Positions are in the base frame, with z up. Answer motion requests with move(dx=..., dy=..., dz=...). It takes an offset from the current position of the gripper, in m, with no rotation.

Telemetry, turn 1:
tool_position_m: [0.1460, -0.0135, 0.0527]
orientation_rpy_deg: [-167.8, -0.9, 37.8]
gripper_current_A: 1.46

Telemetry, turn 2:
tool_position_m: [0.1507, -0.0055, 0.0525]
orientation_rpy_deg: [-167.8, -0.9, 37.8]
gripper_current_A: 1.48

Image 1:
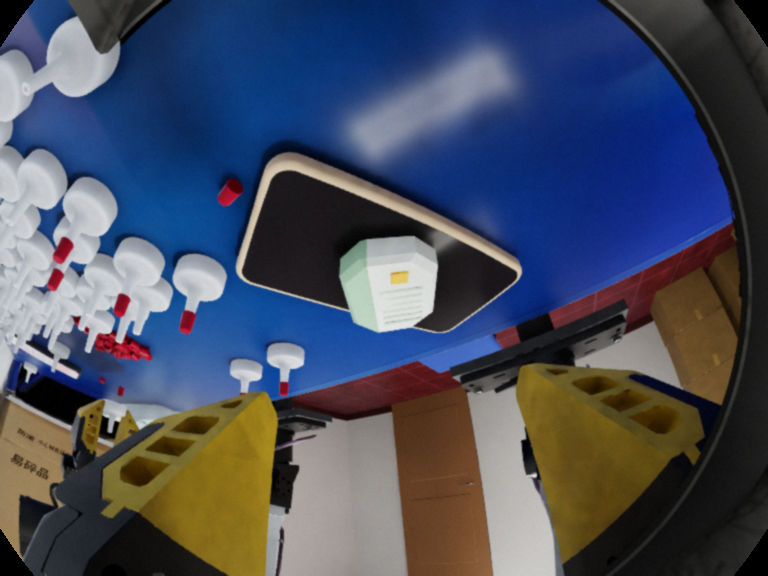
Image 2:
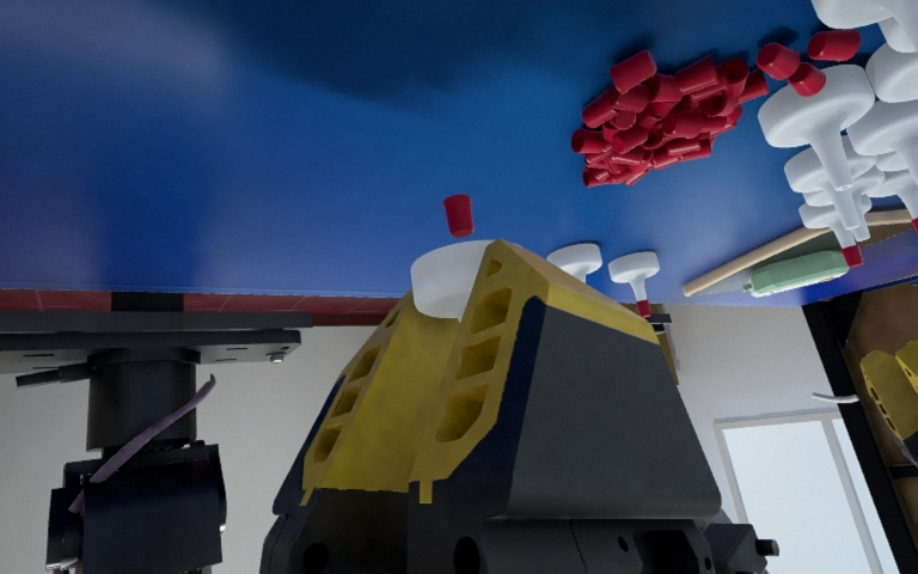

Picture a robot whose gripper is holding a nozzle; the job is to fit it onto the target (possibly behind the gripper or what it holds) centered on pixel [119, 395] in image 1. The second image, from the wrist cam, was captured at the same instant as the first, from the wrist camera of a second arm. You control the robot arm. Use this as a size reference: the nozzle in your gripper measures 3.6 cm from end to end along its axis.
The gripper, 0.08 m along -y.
move(dx=0.0000, dy=-0.0800, dz=0.0000)
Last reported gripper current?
1.48 A
